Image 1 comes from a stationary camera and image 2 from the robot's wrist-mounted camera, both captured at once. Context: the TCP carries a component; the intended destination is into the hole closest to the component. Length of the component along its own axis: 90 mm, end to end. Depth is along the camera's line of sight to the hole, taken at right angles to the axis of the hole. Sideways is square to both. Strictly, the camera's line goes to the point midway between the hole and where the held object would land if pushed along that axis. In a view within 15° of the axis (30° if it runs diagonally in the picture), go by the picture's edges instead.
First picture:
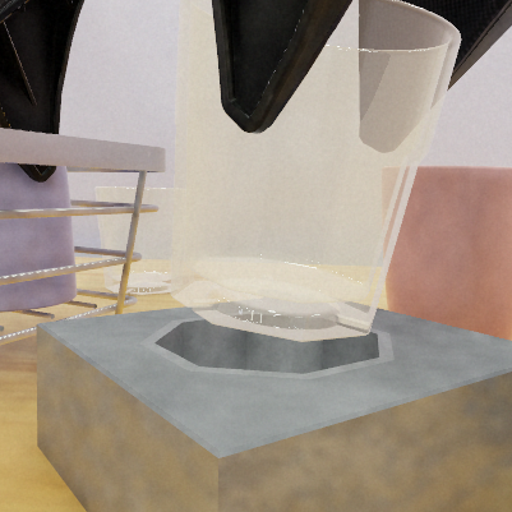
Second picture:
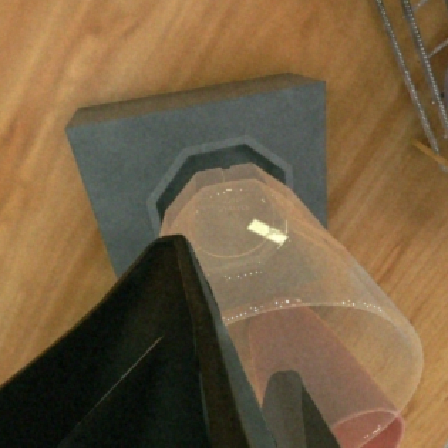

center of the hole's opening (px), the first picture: [271, 338]
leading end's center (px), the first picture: [274, 305]
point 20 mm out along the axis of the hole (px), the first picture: [272, 277]
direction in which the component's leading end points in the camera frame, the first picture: [-0.16, 0.98, 0.16]
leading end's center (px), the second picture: [231, 221]
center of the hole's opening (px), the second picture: [226, 210]
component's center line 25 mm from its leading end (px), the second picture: [240, 253]
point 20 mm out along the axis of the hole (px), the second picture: [237, 229]
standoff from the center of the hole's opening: 10.8 mm
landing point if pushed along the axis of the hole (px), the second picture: [226, 211]
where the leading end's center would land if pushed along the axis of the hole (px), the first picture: [273, 338]

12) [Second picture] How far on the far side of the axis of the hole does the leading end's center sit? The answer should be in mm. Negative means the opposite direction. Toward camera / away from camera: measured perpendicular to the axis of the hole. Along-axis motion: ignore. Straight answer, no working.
0.4

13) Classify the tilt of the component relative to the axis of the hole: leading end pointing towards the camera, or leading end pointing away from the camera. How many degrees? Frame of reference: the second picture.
1° towards

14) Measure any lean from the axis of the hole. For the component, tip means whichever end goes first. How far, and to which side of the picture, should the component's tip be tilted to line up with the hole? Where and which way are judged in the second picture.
8° to the left
